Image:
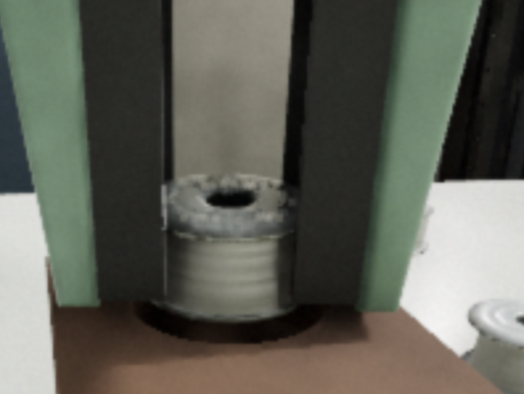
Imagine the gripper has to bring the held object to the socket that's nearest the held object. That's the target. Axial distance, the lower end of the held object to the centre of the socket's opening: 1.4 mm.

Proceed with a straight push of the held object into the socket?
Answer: No. Swing the held object's rear end 5° farther from the camera, pivoting on its bottom. Shift the held object 0.002 m closer to the camera. Then guide it straight in.
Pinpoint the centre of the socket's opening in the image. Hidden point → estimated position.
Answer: (227, 300)
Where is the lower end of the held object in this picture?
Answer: (226, 285)
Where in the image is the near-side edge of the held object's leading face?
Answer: (225, 328)
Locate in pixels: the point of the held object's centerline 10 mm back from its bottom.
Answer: (228, 212)
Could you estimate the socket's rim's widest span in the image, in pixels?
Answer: 194 px
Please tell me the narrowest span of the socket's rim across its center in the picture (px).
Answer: 77 px
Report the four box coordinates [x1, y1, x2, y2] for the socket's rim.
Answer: [130, 266, 324, 343]
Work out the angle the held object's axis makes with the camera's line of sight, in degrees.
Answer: 63°
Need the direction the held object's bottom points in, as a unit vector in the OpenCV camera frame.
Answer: [-0.02, 0.87, 0.50]
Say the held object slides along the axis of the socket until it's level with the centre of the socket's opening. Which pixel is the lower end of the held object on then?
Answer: (226, 295)
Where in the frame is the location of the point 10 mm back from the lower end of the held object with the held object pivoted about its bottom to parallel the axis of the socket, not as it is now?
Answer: (228, 209)
